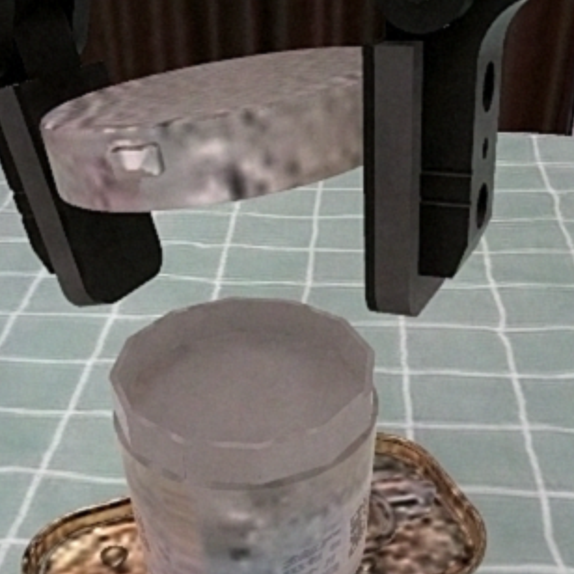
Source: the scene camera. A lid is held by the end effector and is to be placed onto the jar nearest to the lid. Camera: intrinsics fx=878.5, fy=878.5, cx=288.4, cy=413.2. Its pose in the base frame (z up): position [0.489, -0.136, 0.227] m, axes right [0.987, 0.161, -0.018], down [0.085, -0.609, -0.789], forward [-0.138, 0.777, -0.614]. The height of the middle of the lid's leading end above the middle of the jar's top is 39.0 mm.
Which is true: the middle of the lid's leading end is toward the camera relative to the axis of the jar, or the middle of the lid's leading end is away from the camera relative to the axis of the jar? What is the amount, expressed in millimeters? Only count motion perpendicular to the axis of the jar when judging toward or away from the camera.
Away, 0.6 mm

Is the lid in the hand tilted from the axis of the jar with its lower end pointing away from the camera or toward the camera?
Toward

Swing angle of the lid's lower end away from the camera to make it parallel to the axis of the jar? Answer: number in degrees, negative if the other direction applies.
+9

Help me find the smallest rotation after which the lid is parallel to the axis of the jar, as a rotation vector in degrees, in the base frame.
[7, 9, 0]

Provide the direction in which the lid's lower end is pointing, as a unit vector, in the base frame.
[0.16, -0.13, -0.98]

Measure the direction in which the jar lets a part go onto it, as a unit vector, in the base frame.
[0.00, 0.00, -1.00]

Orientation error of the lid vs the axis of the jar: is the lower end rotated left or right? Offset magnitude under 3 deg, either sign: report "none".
Right

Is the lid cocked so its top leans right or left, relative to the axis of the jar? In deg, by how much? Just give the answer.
Left, 7 deg
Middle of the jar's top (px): (243, 363)
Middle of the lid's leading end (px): (232, 155)
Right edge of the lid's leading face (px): (404, 125)
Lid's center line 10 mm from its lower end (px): (219, 89)
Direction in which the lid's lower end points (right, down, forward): [0.16, 0.86, 0.48]
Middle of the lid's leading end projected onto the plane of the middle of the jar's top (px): (244, 362)
